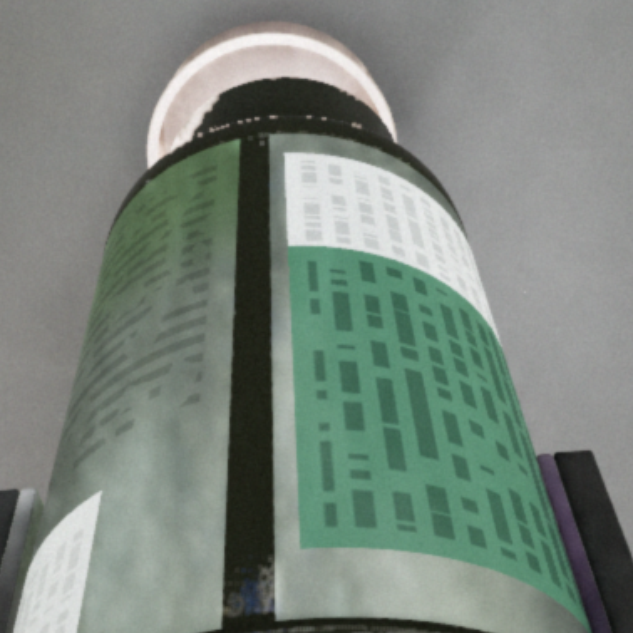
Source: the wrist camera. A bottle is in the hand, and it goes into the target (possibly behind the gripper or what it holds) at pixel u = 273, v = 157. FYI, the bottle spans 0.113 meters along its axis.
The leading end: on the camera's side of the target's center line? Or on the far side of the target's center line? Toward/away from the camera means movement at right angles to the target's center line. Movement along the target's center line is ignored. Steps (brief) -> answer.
Leading end at (284, 179), target at (273, 157)
Gap along the axis ≈ 8.4 mm
Pushed straight in, it lands at (284, 165)
Its miss has a component of 8.9 px away from the camera
Scale that way ≈ 4.43 px/mm
Offset = 8.9 / 4.43 = 2.0 mm
Answer: far side

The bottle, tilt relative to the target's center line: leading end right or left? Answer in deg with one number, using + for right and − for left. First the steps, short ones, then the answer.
Leading end at (284, 179)
50 mm back along its center line: (291, 362)
If it were straight, that would be at (287, 291)
The difference has a component of 3.7 px right
At about 6.53 px/mm, that's 3.7 / 6.53 = 0.6 mm
Its tail end leans asin(0.6 / 50) = 1° that way, so its leading end points left
Answer: -1

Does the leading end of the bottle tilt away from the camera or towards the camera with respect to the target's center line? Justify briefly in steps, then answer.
If it were straight, the bottle would be seen about 20° from end-on
It's seen about 35° from end-on
Its tail end leans 35 - 20 = 15° away from the camera, so its leading end points towards the camera
Answer: towards
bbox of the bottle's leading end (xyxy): [167, 77, 400, 267]
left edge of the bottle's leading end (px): (167, 181)
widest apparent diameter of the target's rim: 230 px
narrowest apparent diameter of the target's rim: 213 px
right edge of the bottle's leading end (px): (400, 177)
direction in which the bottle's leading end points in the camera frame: [-0.07, -0.55, 0.83]
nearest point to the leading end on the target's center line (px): (273, 169)
